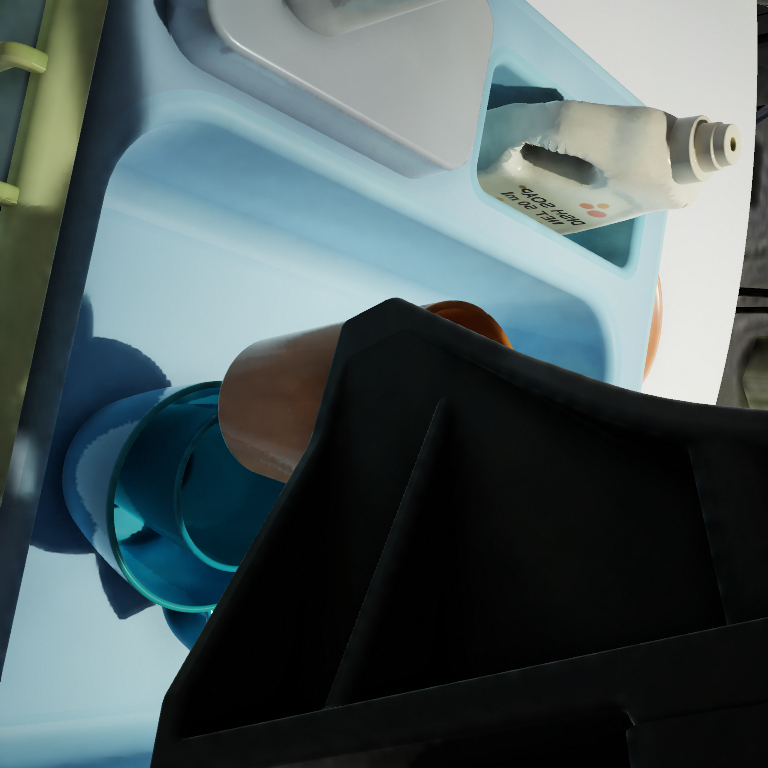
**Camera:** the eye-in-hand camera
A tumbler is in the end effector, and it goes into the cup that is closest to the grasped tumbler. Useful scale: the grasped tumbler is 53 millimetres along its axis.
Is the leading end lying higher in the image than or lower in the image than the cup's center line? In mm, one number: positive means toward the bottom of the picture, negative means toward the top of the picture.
-19.2
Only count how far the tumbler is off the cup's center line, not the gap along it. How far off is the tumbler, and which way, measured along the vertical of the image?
19.2 mm toward the top
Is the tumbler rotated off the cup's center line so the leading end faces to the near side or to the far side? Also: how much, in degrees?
1° to the near side
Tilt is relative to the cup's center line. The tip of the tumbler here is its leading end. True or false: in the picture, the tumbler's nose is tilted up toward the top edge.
False
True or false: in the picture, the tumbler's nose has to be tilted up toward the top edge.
True
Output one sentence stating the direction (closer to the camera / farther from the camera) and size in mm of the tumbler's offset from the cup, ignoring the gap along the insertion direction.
The tumbler is 11.2 mm closer to the camera.
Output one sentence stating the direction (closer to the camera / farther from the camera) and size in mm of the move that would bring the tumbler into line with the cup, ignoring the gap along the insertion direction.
Move it 11.2 mm farther from the camera.
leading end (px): (272, 406)
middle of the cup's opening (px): (251, 487)
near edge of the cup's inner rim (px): (183, 475)
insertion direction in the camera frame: [-0.69, -0.07, 0.72]
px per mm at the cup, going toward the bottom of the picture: 4.2
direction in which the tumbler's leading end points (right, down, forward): [-0.72, -0.01, 0.69]
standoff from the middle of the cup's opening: 16.0 mm
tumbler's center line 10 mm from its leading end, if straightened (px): (301, 410)
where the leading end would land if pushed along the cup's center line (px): (231, 400)
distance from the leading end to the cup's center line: 22.2 mm
